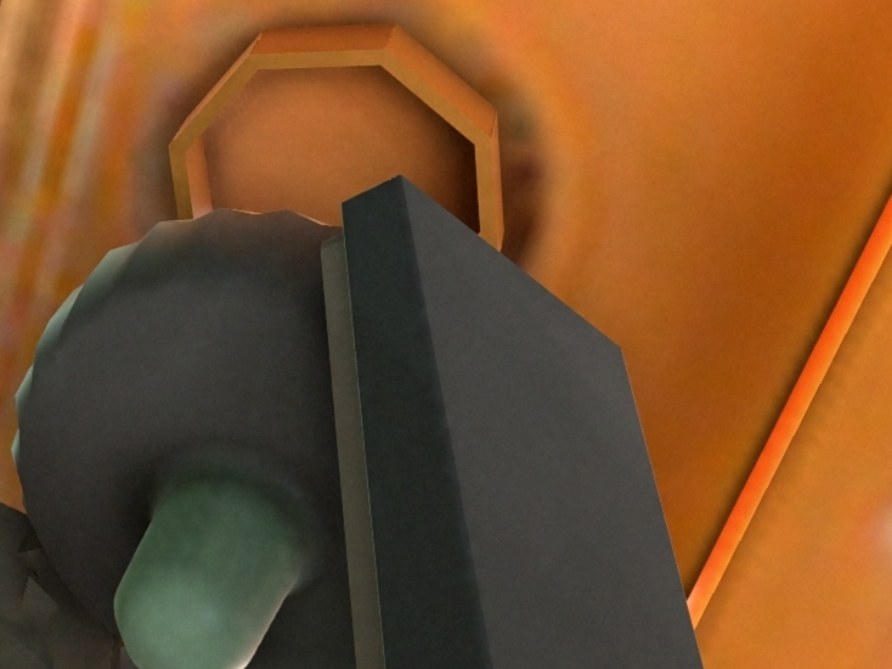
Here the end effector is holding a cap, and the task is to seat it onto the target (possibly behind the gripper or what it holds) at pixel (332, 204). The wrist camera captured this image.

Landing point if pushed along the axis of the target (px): (358, 221)
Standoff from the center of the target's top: 35.2 mm
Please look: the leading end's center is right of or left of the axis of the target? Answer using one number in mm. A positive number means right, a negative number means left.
2.6
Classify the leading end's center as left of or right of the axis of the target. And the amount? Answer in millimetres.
2.6 mm right
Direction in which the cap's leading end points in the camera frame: [0.30, -0.45, 0.84]
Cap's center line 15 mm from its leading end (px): (220, 554)
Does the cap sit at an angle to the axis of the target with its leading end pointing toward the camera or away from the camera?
Toward
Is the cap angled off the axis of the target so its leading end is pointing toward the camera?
Yes
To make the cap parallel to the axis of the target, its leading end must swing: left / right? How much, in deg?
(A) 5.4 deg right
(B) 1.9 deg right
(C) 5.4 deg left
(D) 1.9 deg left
C
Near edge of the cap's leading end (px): (361, 222)
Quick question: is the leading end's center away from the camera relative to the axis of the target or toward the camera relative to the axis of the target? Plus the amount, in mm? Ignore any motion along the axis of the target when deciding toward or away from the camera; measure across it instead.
0.7 mm away
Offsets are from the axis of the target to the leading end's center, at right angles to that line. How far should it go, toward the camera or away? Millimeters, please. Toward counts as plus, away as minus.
+0.7 mm
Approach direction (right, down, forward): [0.19, -0.43, 0.89]
